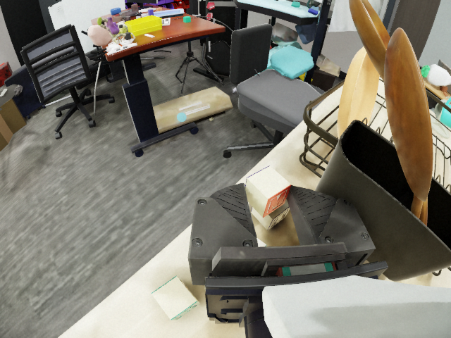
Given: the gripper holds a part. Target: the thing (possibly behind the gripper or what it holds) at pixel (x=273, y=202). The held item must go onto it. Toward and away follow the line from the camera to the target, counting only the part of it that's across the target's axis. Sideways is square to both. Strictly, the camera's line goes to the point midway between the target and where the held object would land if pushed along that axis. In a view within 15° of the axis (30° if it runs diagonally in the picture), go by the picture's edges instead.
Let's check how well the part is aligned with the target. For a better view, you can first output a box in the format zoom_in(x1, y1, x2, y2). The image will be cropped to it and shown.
zoom_in(200, 150, 300, 250)
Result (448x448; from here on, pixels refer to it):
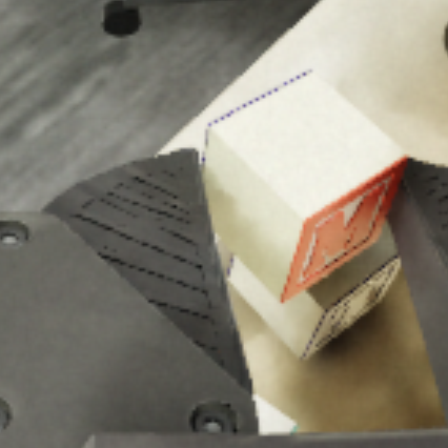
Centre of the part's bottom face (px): (286, 226)
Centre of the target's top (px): (328, 233)
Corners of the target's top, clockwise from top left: (240, 221), (329, 160), (413, 245), (326, 313)
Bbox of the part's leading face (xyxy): [193, 156, 377, 305]
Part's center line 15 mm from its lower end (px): (297, 184)
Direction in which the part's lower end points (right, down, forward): [-0.03, 0.71, 0.71]
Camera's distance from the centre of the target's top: 23.5 cm
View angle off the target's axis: 33 degrees
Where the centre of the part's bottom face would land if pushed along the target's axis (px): (277, 251)
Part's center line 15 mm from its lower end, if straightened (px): (298, 190)
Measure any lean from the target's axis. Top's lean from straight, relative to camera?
6° away from the camera.
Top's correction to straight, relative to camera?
6° toward the camera.
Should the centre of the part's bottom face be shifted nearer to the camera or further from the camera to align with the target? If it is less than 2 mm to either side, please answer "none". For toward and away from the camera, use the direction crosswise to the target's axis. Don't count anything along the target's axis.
Further
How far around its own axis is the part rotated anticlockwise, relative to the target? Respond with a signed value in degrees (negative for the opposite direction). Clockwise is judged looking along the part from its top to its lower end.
-2
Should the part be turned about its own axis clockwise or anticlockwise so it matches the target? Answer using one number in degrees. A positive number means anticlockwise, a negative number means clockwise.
2
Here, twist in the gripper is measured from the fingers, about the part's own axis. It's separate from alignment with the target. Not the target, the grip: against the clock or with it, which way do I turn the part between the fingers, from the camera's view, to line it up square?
with
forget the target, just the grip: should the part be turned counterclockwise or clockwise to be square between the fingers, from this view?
clockwise
